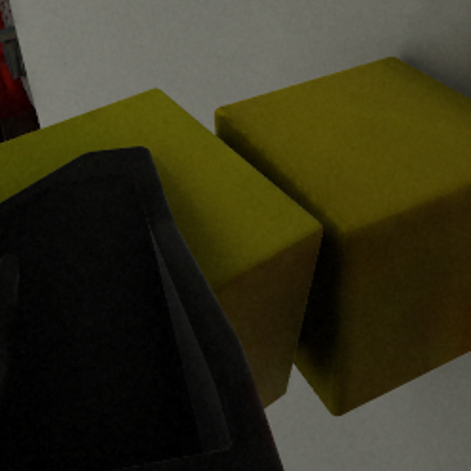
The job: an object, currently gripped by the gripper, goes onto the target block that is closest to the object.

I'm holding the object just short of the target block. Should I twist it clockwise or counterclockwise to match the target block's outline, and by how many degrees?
Counterclockwise, 8.5 degrees.
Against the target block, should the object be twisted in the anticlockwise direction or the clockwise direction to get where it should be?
anticlockwise
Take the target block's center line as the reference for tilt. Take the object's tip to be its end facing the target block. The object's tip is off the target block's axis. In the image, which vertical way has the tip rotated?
Up
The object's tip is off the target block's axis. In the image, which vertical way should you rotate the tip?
Down
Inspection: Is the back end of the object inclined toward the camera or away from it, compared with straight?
The back end is inclined 9.9° toward the camera.
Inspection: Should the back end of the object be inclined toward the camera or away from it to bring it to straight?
The back end should be inclined 9.9° away from the camera.
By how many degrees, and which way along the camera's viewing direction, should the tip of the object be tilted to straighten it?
9.9° toward the camera
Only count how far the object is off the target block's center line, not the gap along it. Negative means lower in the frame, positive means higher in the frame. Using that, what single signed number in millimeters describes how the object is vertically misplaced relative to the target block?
+7.0 mm
